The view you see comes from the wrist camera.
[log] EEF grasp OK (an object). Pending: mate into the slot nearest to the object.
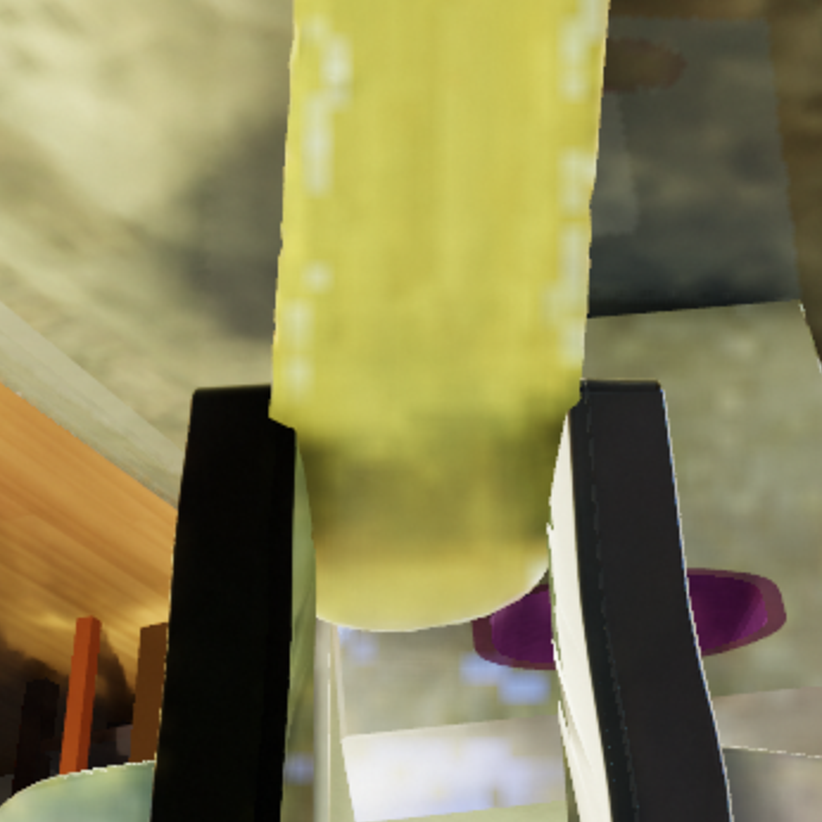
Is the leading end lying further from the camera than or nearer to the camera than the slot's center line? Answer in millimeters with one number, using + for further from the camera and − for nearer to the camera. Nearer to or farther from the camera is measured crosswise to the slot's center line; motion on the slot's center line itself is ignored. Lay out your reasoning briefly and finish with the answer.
Leading end at [420, 619], slot at [629, 618]
Gap along the axis ≈ 8.3 mm
Pushed straight in, it lands at [420, 652]
Its miss has a component of 72.3 px nearer to the camera
Scale that way ≈ 9.43 px/mm
Offset = 72.3 / 9.43 = 7.7 mm
=> -7.7
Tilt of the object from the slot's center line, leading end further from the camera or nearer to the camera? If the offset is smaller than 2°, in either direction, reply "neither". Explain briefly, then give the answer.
If it were straight, the object would be seen about 23° from end-on
It's seen about 22° from end-on
Its rear end leans 23 - 22 = 1° nearer to the camera, so its leading end points further from the camera
=> neither
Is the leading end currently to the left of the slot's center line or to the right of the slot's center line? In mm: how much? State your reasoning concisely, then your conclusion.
Leading end at [420, 619], slot at [629, 618]
Gap along the axis ≈ 8.3 mm
Pushed straight in, it lands at [420, 652]
Its miss has a component of 199.3 px to the left
Scale that way ≈ 10.16 px/mm
Offset = 199.3 / 10.16 = 19.6 mm
=> Left, 19.6 mm
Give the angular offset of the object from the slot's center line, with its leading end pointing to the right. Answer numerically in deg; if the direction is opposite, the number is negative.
+1
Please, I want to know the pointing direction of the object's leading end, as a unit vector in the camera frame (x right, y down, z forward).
[0.01, 0.49, 0.87]
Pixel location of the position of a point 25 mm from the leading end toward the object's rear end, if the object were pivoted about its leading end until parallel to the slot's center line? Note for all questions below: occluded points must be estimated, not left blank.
[419, 491]
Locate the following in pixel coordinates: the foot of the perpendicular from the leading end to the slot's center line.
[641, 584]
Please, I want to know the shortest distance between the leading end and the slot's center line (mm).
21.1 mm
